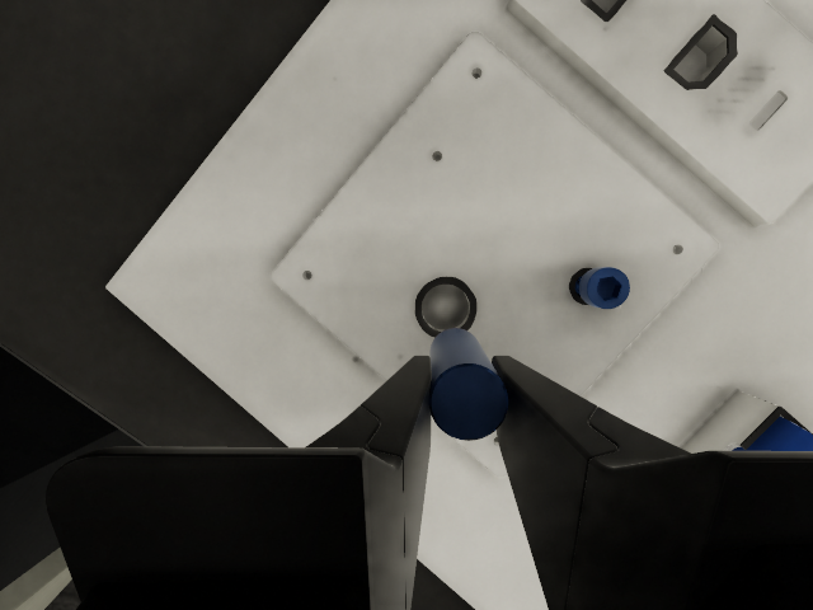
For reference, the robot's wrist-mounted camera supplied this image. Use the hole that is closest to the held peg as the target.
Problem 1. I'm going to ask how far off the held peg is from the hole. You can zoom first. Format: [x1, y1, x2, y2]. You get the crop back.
[370, 250, 580, 460]
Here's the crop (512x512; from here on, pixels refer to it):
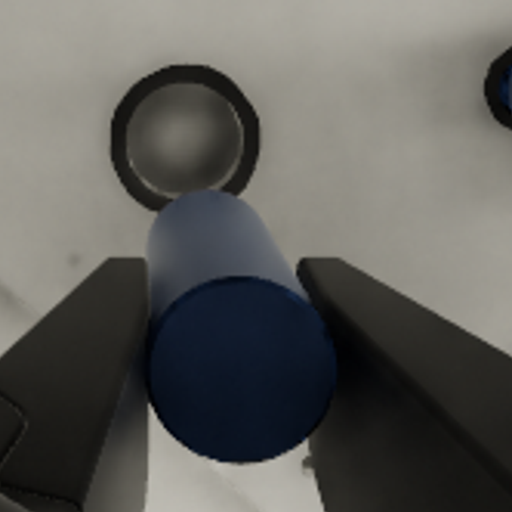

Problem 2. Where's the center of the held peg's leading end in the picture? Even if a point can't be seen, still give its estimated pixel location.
[208, 251]

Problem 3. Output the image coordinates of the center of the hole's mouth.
[184, 142]

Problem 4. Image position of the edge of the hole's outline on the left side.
[125, 141]

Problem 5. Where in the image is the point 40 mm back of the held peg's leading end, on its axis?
[231, 336]

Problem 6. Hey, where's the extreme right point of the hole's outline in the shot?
[244, 142]

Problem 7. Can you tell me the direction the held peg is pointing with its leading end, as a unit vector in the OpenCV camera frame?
[0.06, -0.09, 0.99]

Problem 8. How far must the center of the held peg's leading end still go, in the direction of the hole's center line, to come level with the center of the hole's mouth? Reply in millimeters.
Hard to tell from nearly end-on: about 5 to 22 mm. A look from the side would help.

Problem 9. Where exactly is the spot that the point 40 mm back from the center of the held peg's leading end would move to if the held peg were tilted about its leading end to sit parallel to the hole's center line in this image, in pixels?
[231, 330]

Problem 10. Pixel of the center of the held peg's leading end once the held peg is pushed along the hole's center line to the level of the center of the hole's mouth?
[201, 228]

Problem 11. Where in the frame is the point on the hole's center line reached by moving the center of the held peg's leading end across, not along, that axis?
[189, 153]

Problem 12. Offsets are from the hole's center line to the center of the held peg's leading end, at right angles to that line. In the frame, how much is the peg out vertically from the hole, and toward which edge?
13 mm, toward the bottom edge

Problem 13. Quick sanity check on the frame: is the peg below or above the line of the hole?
Below

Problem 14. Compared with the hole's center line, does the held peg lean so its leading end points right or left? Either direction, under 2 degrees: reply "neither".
neither
